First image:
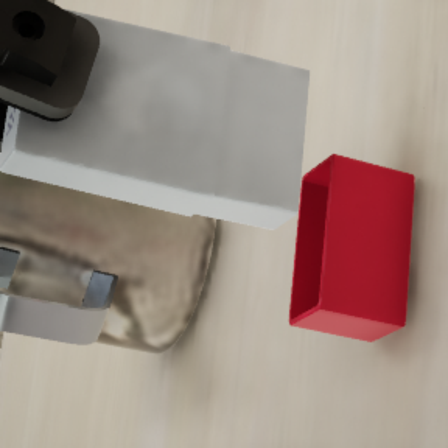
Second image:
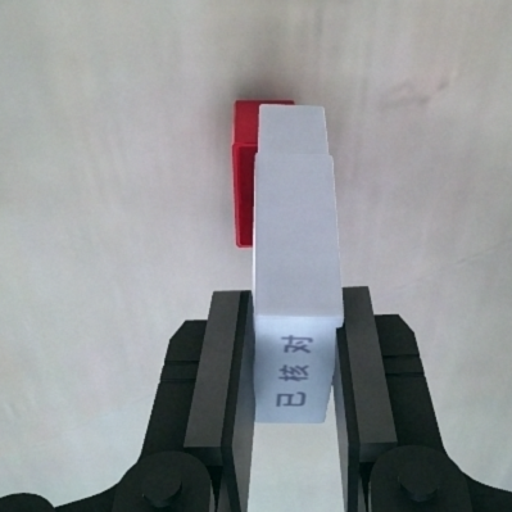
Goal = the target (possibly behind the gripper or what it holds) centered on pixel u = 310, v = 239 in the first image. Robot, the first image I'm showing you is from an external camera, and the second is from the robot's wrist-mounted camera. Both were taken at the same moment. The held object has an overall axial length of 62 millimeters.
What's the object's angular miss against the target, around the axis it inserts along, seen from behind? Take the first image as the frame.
1.6 degrees clockwise
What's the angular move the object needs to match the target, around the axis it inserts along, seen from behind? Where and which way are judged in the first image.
1.6 degrees counterclockwise
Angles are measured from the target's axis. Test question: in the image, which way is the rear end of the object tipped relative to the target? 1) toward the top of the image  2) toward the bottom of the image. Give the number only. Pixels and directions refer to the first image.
2
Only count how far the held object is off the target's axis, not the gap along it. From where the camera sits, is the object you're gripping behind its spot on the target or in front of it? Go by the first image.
Behind
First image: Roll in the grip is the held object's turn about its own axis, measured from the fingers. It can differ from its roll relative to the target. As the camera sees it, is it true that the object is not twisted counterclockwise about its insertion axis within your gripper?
Yes
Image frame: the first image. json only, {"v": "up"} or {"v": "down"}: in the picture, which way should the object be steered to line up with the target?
{"v": "down"}
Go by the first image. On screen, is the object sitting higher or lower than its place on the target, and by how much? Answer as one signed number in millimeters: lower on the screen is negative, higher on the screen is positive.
+18.6 mm
